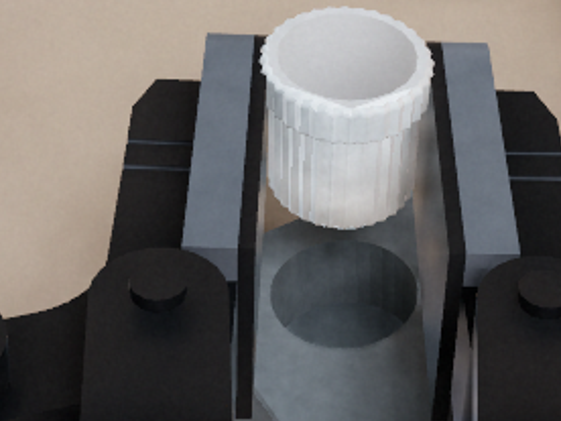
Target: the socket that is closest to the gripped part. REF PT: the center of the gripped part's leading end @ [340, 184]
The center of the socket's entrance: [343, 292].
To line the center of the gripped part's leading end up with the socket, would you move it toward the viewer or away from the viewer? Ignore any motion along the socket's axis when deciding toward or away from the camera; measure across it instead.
Away

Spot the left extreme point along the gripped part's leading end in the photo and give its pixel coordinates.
[265, 183]

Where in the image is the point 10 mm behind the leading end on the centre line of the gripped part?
[344, 114]

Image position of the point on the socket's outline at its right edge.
[418, 289]

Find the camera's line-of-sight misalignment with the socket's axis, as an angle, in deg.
44°

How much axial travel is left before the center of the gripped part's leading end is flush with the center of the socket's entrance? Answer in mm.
18.9 mm

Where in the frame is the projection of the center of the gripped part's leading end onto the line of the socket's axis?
[339, 173]

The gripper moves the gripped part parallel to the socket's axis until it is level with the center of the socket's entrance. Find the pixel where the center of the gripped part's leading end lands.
[344, 303]
